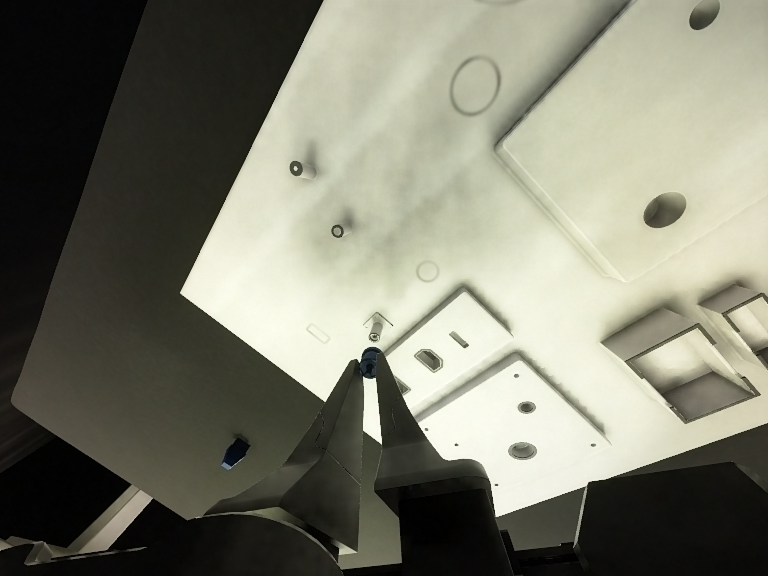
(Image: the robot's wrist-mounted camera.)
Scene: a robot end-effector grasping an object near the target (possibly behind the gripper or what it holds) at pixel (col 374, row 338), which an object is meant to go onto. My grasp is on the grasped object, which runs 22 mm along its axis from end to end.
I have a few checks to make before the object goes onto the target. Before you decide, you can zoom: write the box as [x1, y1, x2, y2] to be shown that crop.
[340, 310, 440, 410]
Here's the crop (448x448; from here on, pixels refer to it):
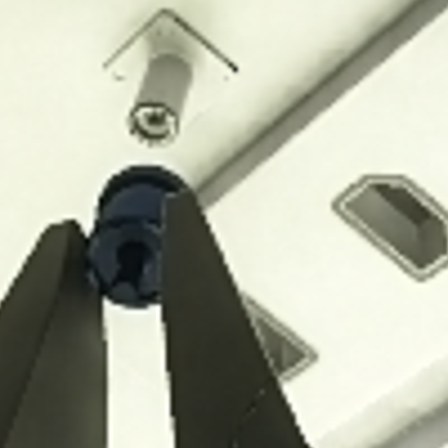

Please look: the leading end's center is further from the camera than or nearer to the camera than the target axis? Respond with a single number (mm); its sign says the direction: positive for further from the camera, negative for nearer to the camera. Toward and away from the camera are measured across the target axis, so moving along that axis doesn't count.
1.6

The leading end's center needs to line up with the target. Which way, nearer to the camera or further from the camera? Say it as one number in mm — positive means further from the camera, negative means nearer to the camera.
-1.6

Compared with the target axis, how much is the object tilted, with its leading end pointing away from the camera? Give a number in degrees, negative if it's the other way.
12

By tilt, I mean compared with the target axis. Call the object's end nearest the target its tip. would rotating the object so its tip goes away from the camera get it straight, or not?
no

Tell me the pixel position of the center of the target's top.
(152, 126)

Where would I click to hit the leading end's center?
(148, 209)

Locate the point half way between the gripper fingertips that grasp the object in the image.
(126, 232)

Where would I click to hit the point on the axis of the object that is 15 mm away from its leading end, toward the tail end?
(132, 265)

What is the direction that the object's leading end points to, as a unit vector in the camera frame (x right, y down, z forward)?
[0.09, -0.17, 0.98]

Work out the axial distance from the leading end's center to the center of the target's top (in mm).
17.1

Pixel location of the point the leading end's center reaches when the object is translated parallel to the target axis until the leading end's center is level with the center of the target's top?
(168, 139)

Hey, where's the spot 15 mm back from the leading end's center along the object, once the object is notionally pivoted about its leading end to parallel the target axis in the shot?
(126, 284)
